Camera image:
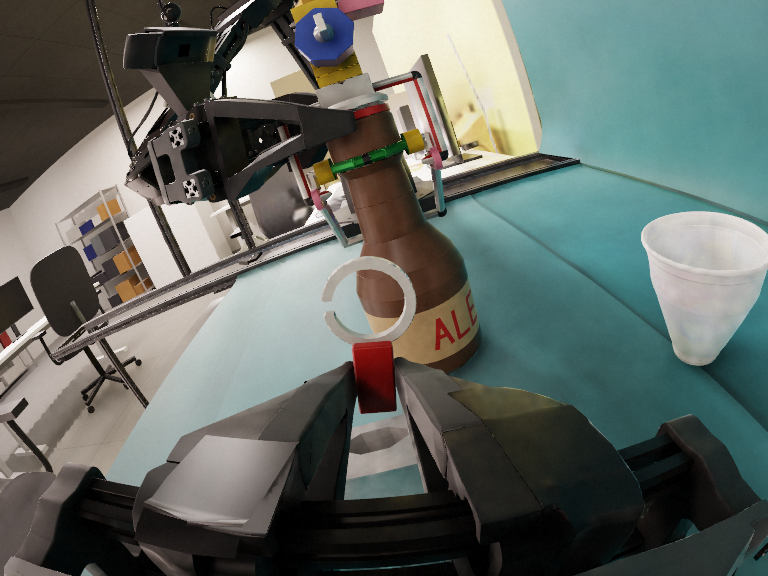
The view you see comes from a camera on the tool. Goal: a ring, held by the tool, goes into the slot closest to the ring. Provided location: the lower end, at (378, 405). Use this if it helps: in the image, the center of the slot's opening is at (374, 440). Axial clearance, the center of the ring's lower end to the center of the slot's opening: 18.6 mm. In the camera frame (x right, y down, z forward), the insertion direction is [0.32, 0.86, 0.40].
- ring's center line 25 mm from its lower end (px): (372, 348)
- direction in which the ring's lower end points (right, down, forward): [0.07, 0.95, 0.31]
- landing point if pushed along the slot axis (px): (392, 436)
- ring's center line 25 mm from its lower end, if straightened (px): (354, 355)
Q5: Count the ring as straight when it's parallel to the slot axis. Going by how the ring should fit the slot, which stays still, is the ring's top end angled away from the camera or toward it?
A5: The top end is angled 2 degrees away from the camera.
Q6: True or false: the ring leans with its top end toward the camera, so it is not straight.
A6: False
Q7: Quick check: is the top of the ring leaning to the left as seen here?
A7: No.
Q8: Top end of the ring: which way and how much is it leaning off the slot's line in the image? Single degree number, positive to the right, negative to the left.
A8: 16°
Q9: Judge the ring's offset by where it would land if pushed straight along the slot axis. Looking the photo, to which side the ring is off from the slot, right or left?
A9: Right
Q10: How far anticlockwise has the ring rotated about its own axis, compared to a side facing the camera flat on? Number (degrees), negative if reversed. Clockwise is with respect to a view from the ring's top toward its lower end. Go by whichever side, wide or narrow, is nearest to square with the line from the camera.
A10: -1
